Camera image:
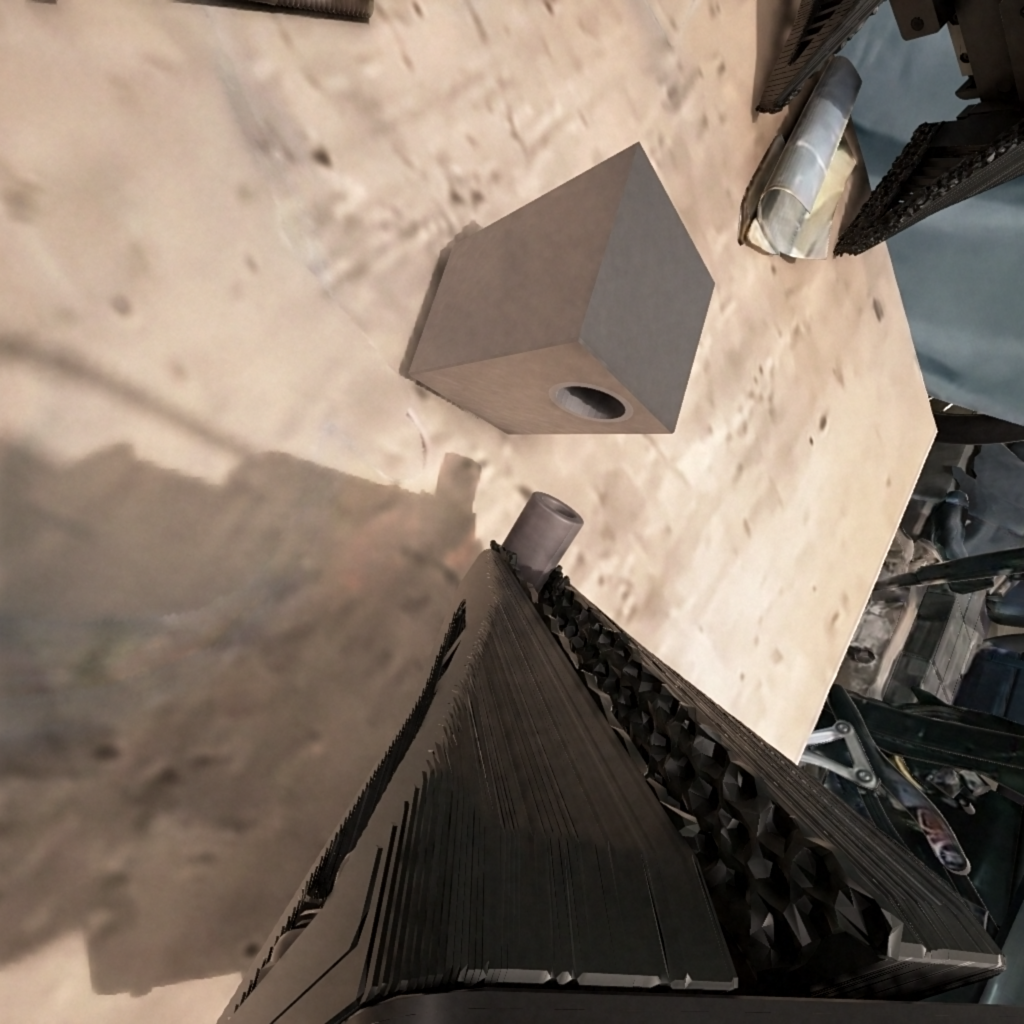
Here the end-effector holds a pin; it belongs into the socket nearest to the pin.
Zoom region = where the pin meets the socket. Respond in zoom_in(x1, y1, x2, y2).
zoom_in(370, 340, 690, 660)
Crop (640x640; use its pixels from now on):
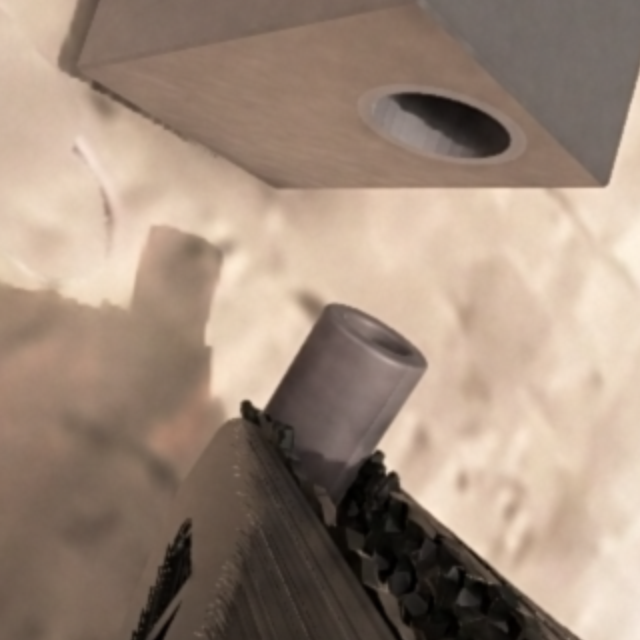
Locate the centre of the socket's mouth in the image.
x=440, y=127
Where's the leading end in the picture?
x=378, y=333
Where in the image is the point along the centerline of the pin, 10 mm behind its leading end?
x=333, y=405
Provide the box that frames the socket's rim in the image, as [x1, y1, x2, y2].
[371, 92, 510, 158]
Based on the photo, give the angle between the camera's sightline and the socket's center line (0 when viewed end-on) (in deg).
67
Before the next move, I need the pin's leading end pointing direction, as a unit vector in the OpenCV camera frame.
[0.48, -0.82, -0.30]
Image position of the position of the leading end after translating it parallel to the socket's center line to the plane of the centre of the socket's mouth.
x=439, y=129
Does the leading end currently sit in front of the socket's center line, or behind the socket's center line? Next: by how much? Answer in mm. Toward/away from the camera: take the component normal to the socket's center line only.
0 mm
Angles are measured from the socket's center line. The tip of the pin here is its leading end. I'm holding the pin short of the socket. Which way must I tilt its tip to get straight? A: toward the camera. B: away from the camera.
B
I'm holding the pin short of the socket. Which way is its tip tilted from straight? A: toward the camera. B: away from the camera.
A
